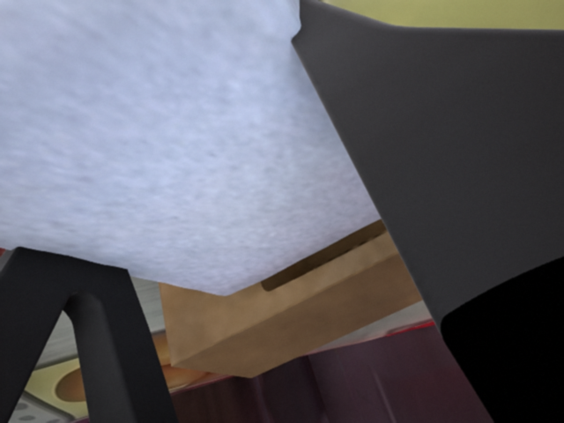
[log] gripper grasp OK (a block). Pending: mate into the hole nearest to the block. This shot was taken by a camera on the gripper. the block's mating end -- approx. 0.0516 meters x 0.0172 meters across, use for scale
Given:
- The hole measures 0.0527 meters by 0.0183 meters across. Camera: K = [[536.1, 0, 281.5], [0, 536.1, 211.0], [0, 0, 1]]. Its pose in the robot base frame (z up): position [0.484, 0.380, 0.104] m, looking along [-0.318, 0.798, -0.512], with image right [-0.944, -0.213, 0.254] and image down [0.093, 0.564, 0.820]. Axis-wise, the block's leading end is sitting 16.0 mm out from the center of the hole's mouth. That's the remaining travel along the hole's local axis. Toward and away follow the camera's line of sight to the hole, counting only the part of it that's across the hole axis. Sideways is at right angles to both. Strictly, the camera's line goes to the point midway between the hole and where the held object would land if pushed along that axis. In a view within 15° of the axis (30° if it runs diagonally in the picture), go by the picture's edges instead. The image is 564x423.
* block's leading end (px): (309, 220)
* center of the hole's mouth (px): (339, 219)
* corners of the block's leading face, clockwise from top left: (207, 237), (397, 134), (430, 199), (226, 300)
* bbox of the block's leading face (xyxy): [207, 134, 430, 300]
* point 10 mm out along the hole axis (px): (320, 206)
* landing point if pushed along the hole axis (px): (340, 240)
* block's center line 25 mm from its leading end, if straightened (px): (244, 178)
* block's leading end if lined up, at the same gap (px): (307, 197)
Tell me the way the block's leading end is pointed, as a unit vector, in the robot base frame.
[-0.66, 0.74, -0.14]
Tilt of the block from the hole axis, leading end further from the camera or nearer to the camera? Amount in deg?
9 deg further
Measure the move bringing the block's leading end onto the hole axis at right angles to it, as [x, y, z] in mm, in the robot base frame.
[-1.0, -1.0, -5.4]
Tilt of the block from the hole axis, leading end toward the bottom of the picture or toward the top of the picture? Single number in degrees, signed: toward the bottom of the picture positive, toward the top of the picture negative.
-1
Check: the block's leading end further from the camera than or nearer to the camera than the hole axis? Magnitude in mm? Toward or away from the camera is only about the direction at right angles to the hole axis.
3.8 mm nearer
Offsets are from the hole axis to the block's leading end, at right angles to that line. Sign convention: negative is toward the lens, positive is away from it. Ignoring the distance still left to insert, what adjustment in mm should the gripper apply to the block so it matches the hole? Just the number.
3.8
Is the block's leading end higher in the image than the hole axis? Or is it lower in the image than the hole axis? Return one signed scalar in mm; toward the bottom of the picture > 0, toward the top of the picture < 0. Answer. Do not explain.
+4.1
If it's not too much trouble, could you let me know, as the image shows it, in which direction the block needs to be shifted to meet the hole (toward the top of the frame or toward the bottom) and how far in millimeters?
Toward the top of the frame, 4.1 mm
